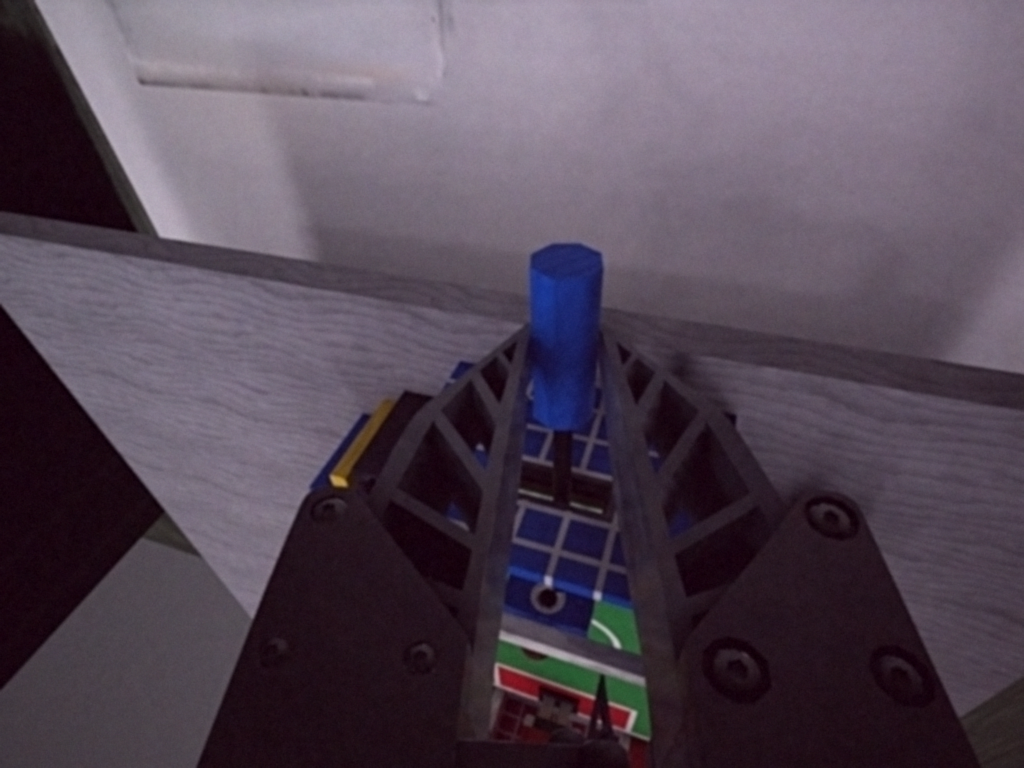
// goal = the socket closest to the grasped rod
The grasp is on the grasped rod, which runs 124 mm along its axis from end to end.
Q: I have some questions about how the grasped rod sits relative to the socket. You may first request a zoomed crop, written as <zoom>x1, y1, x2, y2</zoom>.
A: <zoom>510, 540, 610, 640</zoom>
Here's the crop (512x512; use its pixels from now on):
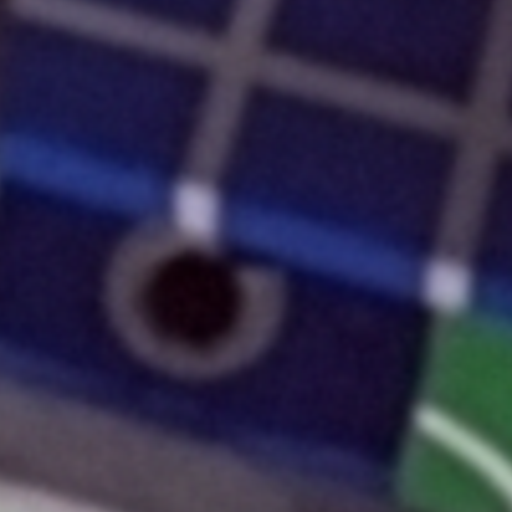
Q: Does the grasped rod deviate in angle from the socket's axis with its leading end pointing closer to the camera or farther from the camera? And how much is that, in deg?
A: Hard to tell from this view: somewhere between 30 degrees closer and 5 degrees farther. A closer look or another angle would help.
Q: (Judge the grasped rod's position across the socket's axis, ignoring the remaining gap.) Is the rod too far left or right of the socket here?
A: right
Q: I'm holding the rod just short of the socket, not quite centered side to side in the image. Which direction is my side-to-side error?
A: Rightward.
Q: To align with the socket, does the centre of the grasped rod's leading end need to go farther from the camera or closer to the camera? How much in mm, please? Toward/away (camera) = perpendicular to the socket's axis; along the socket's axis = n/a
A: Farther, 1.8 mm
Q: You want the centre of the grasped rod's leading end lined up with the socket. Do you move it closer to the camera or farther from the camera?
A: Farther
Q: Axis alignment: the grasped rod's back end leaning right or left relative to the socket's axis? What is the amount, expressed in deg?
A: Can't tell exactly from this view: probably between 5 degrees left and 30 degrees right. A closer look or another angle would help.
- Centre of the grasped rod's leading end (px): [255, 252]
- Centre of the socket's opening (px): [195, 290]
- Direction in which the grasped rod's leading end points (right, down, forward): [0.05, 0.75, 0.66]
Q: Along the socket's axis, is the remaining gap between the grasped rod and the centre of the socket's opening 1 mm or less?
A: No
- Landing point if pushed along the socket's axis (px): [252, 319]
